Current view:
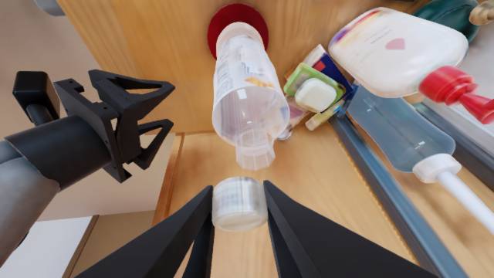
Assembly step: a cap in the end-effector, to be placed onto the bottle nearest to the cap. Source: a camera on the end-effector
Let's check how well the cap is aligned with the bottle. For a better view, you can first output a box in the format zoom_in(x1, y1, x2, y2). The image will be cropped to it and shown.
zoom_in(170, 120, 300, 250)
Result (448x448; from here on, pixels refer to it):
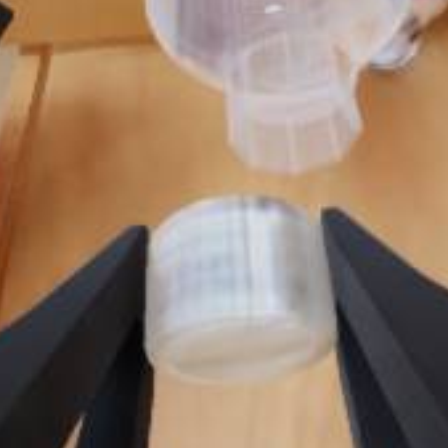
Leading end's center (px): x=236, y=237
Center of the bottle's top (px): x=295, y=137
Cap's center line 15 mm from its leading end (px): x=241, y=326
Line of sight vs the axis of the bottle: 53 degrees
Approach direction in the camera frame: [-0.08, -0.71, 0.70]
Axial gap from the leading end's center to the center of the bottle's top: 15.0 mm
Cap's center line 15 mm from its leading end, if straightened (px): x=241, y=326
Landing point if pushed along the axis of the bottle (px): x=232, y=164

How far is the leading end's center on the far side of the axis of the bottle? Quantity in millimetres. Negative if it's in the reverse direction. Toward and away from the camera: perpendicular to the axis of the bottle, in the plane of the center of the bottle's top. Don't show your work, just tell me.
6.0

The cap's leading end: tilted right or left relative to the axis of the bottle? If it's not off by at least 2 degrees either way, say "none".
none
